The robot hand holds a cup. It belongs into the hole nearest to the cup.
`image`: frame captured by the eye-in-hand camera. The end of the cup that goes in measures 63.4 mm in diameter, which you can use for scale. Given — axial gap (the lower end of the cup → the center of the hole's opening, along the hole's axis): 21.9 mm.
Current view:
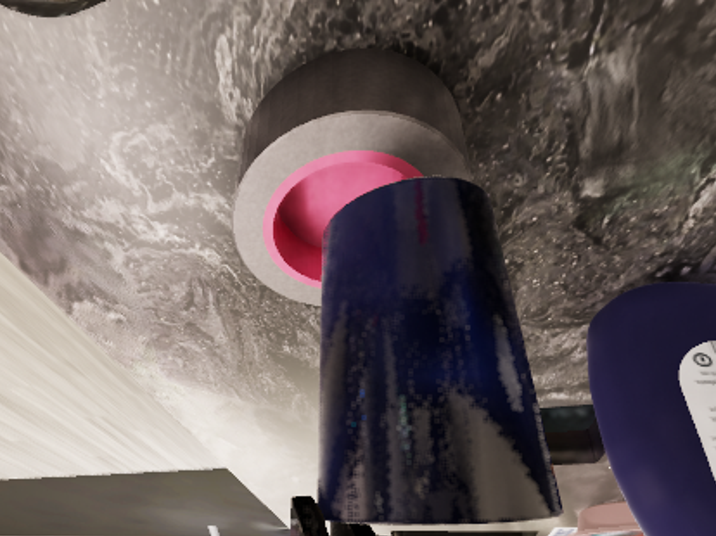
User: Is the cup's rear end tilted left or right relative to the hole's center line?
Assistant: right

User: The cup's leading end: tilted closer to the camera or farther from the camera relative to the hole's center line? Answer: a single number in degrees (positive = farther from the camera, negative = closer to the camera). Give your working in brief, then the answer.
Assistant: Leading end at (402, 225)
50 mm back along its center line: (414, 354)
If it were straight, that would be at (412, 333)
The difference has a component of 27.9 px farther from the camera
At about 1.7 px/mm, that's 27.9 / 1.7 = 16.4 mm
Its rear end leans asin(16.4 / 50) = 19° that way, so its leading end points closer to the camera
Answer: -19

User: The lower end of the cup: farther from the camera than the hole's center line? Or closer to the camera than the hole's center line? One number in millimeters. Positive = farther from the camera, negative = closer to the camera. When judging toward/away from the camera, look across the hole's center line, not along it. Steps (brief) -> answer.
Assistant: Leading end at (402, 225), hole at (346, 231)
Gap along the axis ≈ 21.9 mm
Pushed straight in, it lands at (398, 186)
Its miss has a component of 35.9 px closer to the camera
Scale that way ≈ 1.97 px/mm
Offset = 35.9 / 1.97 = 18.2 mm
Answer: -18.2
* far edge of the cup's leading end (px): (399, 261)
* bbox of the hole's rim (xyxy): [273, 162, 425, 283]
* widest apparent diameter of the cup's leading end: 172 px
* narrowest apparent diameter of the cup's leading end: 81 px
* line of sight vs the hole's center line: 42°
